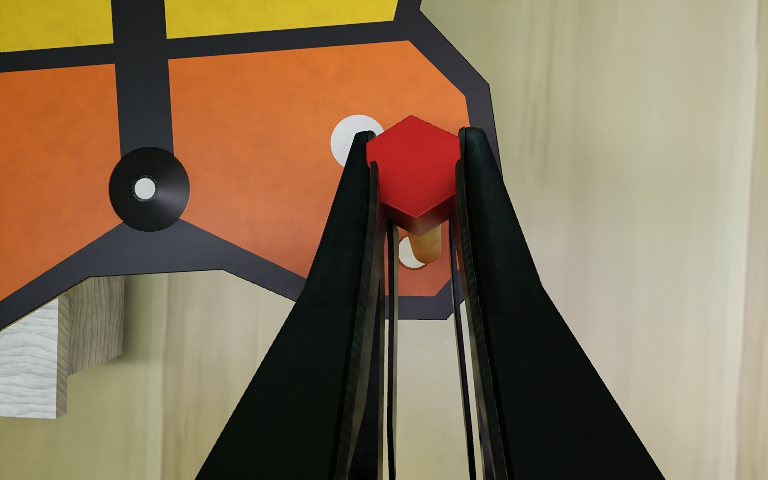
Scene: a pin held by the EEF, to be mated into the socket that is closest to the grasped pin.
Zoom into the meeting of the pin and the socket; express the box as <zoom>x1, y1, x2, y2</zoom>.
<zoom>370, 210, 470, 310</zoom>
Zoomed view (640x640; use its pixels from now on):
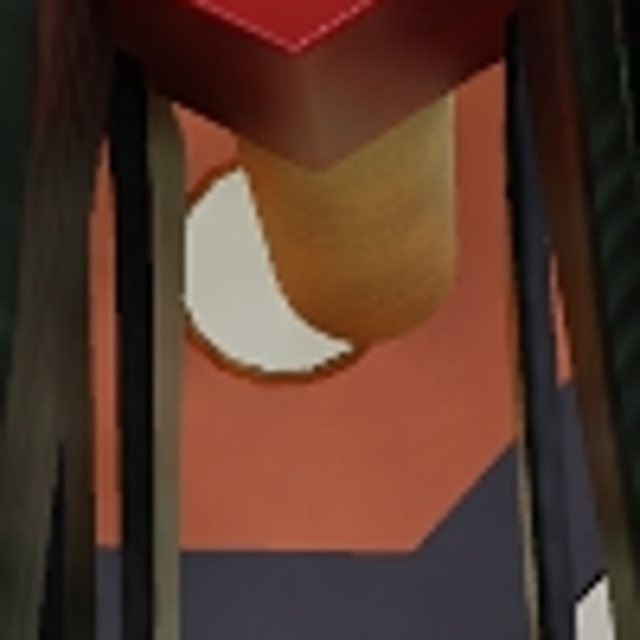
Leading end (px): [365, 259]
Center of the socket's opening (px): [281, 267]
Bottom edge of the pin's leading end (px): [364, 349]
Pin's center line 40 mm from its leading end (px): [334, 68]
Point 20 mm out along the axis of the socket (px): [272, 283]
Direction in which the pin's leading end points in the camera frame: [0.09, 0.18, 0.98]
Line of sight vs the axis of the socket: 2°
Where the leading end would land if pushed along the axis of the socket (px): [365, 256]
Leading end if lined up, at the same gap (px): [279, 270]

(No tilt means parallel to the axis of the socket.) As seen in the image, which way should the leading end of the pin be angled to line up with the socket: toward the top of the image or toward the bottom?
top

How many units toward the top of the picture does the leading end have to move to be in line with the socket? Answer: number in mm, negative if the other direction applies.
-0.5
